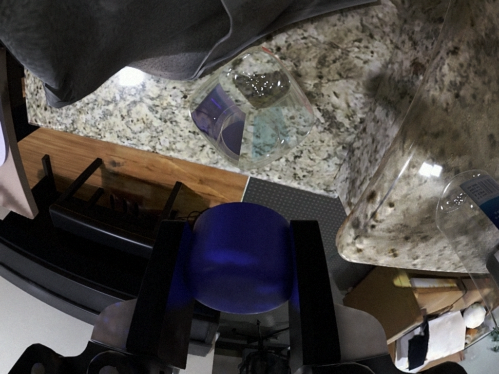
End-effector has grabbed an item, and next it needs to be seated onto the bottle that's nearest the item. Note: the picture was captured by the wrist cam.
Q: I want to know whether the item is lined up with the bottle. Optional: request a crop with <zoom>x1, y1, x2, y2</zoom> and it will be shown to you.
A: <zoom>100, 80, 350, 330</zoom>
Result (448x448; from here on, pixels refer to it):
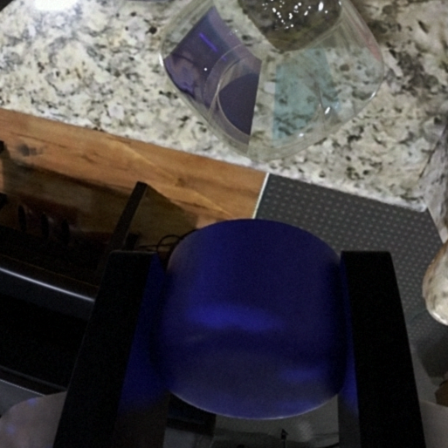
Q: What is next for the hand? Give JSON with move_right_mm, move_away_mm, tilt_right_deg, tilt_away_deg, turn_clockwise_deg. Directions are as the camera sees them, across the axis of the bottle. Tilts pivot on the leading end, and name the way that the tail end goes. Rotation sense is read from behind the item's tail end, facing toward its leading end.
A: {"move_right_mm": -0.2, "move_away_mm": -14.3, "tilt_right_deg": 2, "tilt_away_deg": -2, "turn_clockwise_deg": 0}
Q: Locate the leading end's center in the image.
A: [256, 285]
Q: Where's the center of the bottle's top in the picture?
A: [266, 127]
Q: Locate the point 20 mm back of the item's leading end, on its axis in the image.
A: [246, 388]
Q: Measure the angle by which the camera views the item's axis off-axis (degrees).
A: 50°
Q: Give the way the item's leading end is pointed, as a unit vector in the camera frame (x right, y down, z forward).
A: [0.06, -0.60, 0.80]
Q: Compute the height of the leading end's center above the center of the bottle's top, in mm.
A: 32 mm
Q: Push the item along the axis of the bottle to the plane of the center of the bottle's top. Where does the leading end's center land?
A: [263, 183]
